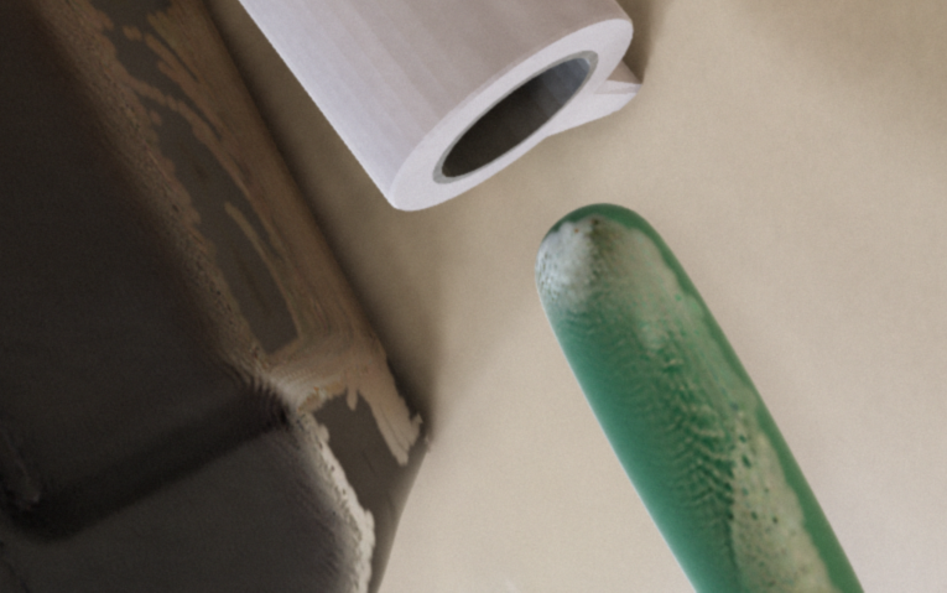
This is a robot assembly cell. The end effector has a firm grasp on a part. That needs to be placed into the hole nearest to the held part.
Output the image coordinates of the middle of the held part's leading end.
x=570, y=214

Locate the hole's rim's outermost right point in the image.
x=590, y=62

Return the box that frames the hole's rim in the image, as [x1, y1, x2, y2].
[441, 58, 589, 177]

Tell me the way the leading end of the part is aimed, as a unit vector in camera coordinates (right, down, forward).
[-0.48, -0.83, 0.27]

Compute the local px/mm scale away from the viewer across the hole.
1.8

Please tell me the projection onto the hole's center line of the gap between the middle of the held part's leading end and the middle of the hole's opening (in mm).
12.9 mm

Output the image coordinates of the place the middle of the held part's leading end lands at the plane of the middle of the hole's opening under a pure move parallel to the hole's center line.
x=519, y=148

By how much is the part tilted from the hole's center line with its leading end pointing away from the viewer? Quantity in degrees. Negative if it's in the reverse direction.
8

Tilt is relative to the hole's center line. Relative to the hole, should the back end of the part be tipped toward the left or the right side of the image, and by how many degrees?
Toward the right side, 8 degrees

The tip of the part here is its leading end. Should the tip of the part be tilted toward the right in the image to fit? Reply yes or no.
no

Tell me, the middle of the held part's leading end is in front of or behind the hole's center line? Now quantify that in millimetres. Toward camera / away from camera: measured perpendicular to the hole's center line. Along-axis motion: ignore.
behind, 15.2 mm

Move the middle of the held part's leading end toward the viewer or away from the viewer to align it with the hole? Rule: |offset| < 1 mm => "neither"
toward

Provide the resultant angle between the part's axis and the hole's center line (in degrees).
11 deg
